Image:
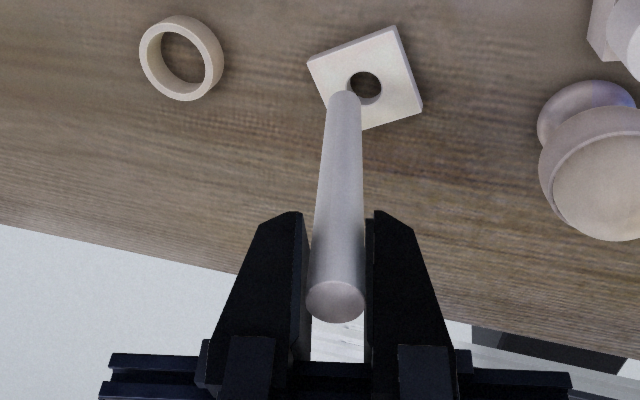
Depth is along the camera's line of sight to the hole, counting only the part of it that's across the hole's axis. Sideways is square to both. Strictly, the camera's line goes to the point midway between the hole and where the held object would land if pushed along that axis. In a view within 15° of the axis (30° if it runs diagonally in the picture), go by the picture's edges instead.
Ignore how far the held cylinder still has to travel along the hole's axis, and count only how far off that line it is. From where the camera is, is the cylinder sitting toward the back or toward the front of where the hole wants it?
front
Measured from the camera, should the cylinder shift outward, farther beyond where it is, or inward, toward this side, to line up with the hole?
Outward
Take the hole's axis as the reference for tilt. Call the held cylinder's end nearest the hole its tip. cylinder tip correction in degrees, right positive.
9
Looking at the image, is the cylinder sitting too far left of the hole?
Yes
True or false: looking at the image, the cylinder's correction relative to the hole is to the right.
True
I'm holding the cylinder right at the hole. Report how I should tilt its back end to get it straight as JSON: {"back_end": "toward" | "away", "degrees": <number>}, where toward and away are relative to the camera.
{"back_end": "away", "degrees": 3}
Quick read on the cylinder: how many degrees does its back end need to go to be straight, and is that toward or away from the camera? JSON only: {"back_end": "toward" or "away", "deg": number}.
{"back_end": "away", "deg": 3}
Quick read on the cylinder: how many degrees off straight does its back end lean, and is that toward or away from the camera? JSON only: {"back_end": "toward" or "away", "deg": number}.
{"back_end": "toward", "deg": 3}
